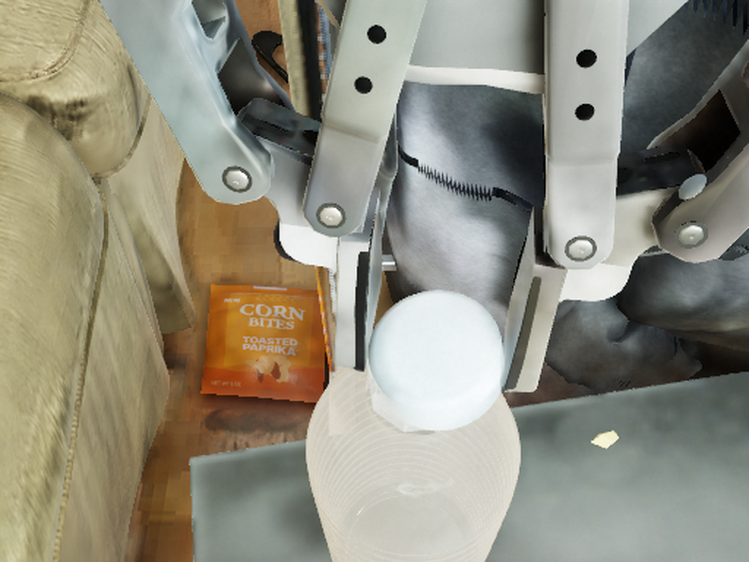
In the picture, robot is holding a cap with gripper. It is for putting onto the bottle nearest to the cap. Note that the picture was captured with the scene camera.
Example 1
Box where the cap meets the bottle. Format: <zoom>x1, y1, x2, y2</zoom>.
<zoom>310, 310, 560, 560</zoom>
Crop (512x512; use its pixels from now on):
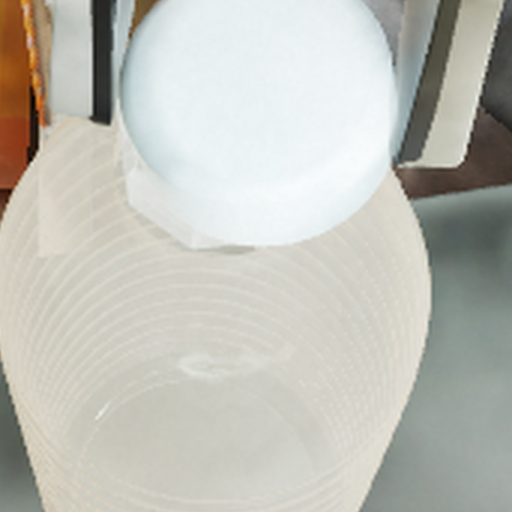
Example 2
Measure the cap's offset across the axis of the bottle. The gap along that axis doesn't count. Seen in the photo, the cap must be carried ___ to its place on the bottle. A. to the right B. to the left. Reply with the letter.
B
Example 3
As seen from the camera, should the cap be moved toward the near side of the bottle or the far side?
far
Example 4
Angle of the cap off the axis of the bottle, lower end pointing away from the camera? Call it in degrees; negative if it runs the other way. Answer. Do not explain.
0
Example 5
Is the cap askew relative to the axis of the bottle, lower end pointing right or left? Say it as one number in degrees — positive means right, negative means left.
11
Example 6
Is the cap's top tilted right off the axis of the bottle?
no
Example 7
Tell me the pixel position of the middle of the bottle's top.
(219, 124)
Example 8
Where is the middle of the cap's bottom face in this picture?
(267, 124)
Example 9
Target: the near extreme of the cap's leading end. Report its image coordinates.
(253, 248)
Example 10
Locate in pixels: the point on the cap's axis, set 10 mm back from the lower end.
(254, 83)
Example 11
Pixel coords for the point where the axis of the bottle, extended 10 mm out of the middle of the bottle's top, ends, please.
(222, 86)
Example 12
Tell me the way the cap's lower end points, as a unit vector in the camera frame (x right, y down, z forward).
[0.20, 0.53, 0.82]
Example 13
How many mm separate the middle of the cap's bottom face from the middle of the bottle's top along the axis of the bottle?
4.9 mm
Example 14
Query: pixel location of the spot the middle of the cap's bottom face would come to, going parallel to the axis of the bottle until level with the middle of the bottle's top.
(264, 142)
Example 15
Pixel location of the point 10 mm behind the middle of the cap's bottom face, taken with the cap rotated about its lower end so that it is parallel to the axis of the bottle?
(272, 85)
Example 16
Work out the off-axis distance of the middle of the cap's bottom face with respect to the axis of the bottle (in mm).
5.7 mm
